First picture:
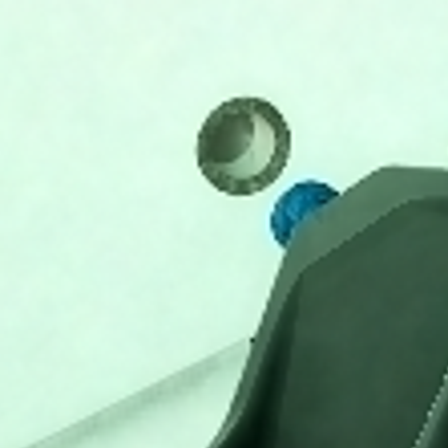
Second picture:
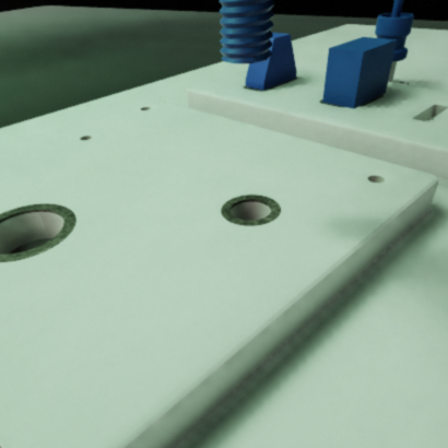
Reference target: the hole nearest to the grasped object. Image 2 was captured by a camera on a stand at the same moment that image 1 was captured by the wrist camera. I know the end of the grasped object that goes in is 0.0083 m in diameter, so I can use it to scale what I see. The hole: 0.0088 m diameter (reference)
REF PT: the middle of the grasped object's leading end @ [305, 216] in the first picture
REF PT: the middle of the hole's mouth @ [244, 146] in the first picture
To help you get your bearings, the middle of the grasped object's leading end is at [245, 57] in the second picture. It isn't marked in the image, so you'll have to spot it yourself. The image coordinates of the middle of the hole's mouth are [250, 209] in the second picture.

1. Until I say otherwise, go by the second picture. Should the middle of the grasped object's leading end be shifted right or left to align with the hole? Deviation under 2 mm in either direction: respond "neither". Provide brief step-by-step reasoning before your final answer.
Leading end at [245, 57], hole at [250, 209]
Gap along the axis ≈ 29.1 mm
Pushed straight in, it lands at [246, 214]
Its miss has a component of 4.3 px left
Scale that way ≈ 4.71 px/mm
Offset = 4.3 / 4.71 = 0.9 mm
Answer: neither
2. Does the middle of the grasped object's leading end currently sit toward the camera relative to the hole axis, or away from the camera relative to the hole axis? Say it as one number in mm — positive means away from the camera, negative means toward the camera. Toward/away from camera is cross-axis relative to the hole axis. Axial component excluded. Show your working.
The second picture: leading end at [245, 57], hole at [250, 209]
The first picture: leading end at [305, 216], hole at [244, 146]
Let g be the gap along the axis, d the offset away from the second picture's camera, and s the offset to the right in the second picture
s ≈ -0.9 mm
In the second picture it looks 23.9 mm out along the axis: 0.86 g + 0.51 d = 23.9
In the first picture it looks 2.4 mm across the axis (down is positive): -0.99 d - 0.14 s = 2.4
Solving: g = 29.2 mm, d = -2.3 mm
Answer: -2.3
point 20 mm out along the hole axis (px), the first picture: [294, 181]
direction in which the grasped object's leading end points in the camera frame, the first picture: [-0.32, -0.05, 0.95]
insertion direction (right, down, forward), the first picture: [-0.33, -0.03, 0.94]
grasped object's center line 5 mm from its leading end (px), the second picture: [245, 19]
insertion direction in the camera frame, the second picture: [0.07, 0.74, 0.66]
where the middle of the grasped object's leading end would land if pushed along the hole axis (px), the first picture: [230, 159]
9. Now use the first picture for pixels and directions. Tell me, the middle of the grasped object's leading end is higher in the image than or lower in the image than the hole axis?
lower
